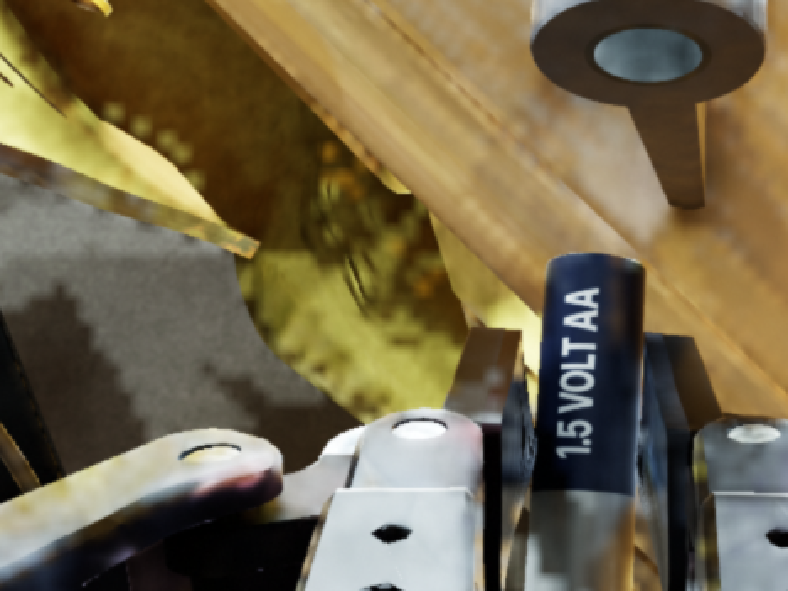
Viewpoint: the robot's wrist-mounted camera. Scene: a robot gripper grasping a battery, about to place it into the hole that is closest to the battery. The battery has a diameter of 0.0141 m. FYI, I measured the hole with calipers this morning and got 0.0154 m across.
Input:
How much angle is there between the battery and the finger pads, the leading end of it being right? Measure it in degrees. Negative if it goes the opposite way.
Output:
3
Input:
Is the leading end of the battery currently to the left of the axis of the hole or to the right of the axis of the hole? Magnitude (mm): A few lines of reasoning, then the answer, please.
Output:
Leading end at (596, 264), hole at (648, 56)
Gap along the axis ≈ 29.7 mm
Pushed straight in, it lands at (601, 73)
Its miss has a component of 45.8 px left
Scale that way ≈ 6.9 px/mm
Offset = 45.8 / 6.9 = 6.6 mm
So: left, 6.6 mm
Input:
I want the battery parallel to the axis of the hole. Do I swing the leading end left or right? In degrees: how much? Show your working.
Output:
Leading end at (596, 264)
30 mm back along its center line: (584, 479)
If it were straight, that would be at (589, 477)
The difference has a component of 5.5 px left
At about 7.48 px/mm, that's 5.5 / 7.48 = 0.7 mm
Its back end leans asin(0.7 / 30) = 1° that way, so its leading end points right
So: left, 1°
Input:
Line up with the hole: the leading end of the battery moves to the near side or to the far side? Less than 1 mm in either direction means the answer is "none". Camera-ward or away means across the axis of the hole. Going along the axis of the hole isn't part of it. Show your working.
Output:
Leading end at (596, 264), hole at (648, 56)
Gap along the axis ≈ 29.7 mm
Pushed straight in, it lands at (601, 73)
Its miss has a component of 18.6 px to the far side
Scale that way ≈ 3.35 px/mm
Offset = 18.6 / 3.35 = 5.6 mm
So: near side
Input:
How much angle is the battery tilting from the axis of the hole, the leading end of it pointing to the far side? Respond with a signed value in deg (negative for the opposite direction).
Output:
-3
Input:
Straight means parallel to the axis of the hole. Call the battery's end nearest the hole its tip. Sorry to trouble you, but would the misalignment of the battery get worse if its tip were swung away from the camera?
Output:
No
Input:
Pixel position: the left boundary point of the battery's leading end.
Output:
(545, 262)
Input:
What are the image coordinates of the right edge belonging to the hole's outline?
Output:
(702, 57)
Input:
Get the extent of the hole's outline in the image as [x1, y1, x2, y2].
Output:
[594, 28, 702, 81]
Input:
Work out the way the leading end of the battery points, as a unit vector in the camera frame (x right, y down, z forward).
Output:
[0.05, -0.97, 0.23]
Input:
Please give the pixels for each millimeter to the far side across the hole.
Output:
3.5
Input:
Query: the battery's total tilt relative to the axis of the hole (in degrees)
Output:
3°
